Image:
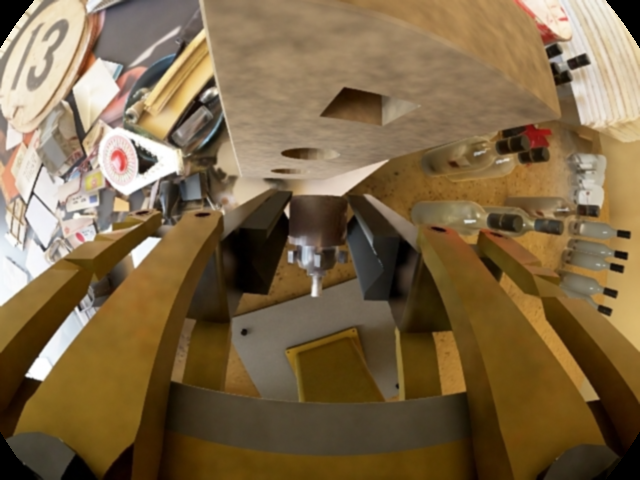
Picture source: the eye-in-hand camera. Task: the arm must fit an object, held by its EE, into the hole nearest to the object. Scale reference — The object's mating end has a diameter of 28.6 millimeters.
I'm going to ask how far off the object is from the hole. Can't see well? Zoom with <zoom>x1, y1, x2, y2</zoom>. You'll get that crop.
<zoom>200, 80, 450, 330</zoom>
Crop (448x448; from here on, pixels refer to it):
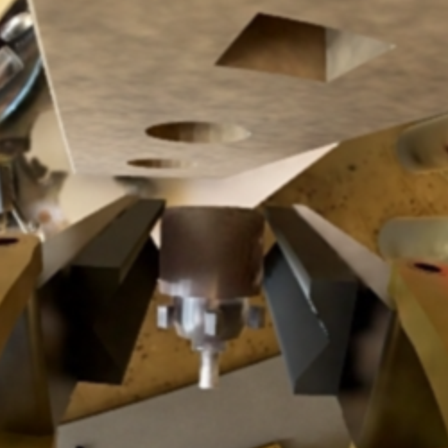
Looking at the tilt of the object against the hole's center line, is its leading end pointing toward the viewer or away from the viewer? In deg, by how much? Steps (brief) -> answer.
If it were straight, the object would be seen about 87° from end-on
It's seen about 86° from end-on
Its back end leans 87 - 86 = 1° toward the viewer, so its leading end points away from the viewer
So: Away, 1 degree
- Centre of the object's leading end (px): (212, 208)
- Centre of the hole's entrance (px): (197, 133)
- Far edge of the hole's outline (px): (198, 143)
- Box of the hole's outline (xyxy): [144, 121, 249, 143]
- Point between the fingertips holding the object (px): (213, 236)
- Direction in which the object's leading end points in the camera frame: [0.02, -0.99, -0.10]
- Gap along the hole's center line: 21.4 mm
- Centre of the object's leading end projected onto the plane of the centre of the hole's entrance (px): (215, 133)
